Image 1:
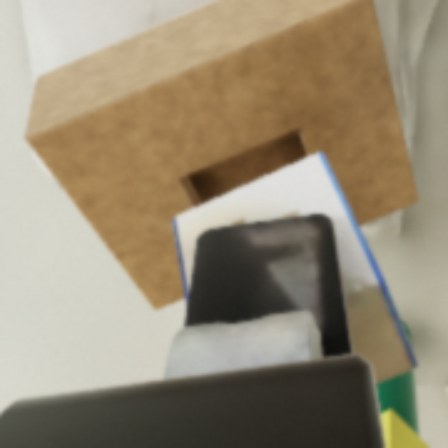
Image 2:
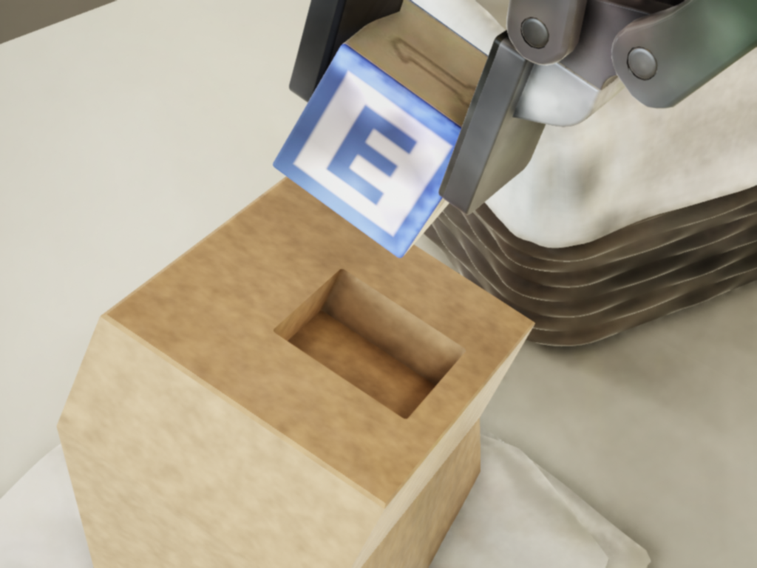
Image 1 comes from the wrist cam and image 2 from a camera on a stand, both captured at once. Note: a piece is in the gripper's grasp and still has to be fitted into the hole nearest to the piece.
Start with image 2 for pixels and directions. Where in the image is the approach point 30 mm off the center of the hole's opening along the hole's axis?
(432, 226)
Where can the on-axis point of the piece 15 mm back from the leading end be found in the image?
(401, 125)
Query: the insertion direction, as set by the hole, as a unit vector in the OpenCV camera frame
[-0.38, 0.74, 0.55]
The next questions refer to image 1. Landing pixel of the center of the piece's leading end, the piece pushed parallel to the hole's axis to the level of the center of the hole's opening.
(245, 150)
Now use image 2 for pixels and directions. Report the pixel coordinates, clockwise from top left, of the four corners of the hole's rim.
(271, 330), (341, 267), (467, 349), (406, 420)
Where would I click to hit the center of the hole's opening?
(372, 340)
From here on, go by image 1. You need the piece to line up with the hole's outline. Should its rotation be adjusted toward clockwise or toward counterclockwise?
It should be adjusted toward clockwise.
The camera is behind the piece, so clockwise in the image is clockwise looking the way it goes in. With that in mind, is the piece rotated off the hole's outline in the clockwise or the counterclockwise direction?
It's rotated off in the counterclockwise direction.
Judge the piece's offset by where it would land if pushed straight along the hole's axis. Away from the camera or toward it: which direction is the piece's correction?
Away from the camera.
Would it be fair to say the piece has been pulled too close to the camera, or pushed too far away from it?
pulled
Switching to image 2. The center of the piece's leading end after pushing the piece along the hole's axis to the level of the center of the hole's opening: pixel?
(311, 294)
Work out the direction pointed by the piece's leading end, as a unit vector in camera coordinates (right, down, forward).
[-0.45, 0.68, 0.58]
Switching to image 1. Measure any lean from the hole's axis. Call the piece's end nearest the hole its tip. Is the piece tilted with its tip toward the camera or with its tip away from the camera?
It's tilted 6° with its tip toward the camera.
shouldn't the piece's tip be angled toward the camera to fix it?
no
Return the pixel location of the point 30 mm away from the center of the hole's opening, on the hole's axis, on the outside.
(289, 285)
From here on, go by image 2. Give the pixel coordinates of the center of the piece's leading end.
(365, 182)
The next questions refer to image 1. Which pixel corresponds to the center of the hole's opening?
(260, 199)
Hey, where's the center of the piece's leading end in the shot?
(273, 230)
